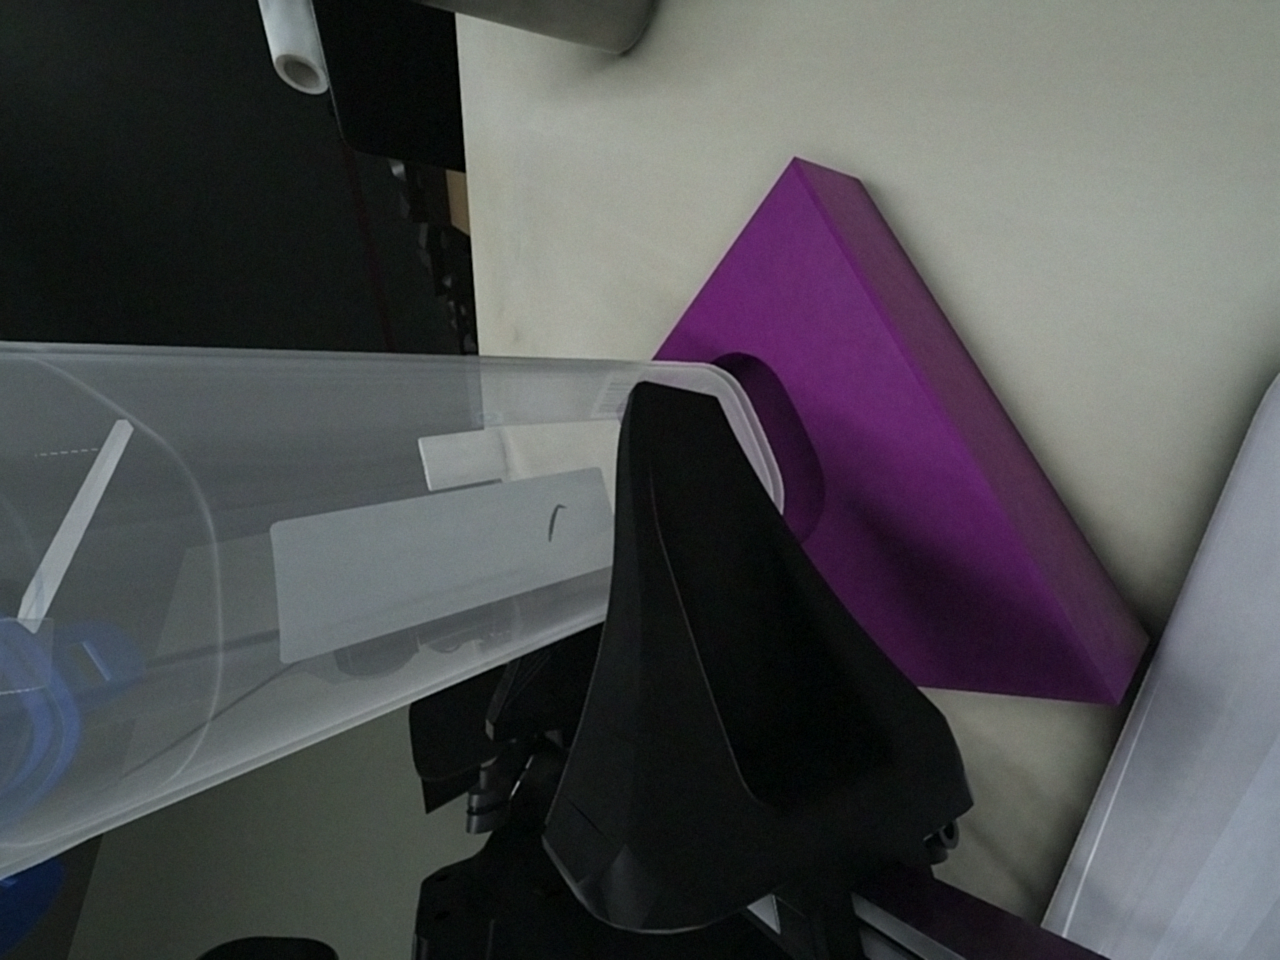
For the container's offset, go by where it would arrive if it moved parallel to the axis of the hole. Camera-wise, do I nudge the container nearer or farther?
nearer
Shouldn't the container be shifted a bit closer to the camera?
Yes
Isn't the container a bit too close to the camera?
No
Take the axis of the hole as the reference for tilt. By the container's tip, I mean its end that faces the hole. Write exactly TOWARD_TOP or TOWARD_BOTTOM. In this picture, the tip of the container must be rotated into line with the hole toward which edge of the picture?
TOWARD_TOP
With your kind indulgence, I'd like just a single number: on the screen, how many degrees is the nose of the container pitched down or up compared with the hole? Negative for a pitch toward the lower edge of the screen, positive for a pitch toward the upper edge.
-2°
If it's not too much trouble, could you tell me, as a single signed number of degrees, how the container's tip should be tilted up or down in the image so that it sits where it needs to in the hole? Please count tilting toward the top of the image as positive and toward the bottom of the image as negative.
+2°
